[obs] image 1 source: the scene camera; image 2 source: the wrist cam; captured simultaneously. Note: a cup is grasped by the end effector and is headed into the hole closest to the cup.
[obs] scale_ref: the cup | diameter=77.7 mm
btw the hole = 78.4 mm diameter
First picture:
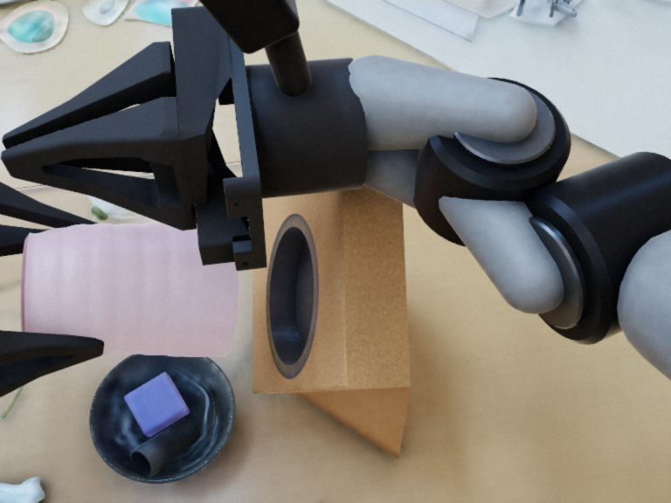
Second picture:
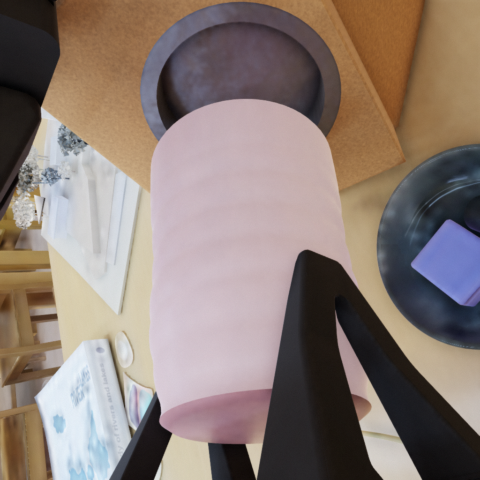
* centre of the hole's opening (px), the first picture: (289, 295)
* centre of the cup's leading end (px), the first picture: (224, 286)
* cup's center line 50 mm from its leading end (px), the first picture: (132, 286)
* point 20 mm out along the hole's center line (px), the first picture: (255, 294)
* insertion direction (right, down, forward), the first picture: [0.93, 0.05, 0.37]
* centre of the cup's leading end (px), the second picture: (241, 174)
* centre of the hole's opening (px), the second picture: (240, 107)
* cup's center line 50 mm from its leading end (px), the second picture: (248, 272)
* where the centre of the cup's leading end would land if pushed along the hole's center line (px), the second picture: (241, 124)
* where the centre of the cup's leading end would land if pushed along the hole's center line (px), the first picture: (285, 289)

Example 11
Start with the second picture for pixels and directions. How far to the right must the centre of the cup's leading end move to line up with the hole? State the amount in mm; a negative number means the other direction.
-0.6

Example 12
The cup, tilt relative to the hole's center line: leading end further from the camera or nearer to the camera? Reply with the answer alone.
nearer

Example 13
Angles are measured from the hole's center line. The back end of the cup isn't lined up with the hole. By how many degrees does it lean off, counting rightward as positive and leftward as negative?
+3°

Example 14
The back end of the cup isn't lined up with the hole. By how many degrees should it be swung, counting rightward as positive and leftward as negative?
-3°

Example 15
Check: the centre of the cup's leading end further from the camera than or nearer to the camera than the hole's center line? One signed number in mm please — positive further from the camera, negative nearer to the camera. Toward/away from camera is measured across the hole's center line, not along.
9.5

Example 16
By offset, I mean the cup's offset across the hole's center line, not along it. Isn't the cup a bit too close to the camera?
No

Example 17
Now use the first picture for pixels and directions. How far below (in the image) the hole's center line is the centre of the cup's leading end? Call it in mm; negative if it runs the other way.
-3.7

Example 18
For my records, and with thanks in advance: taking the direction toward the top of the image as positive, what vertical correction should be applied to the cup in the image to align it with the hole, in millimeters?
-3.7 mm
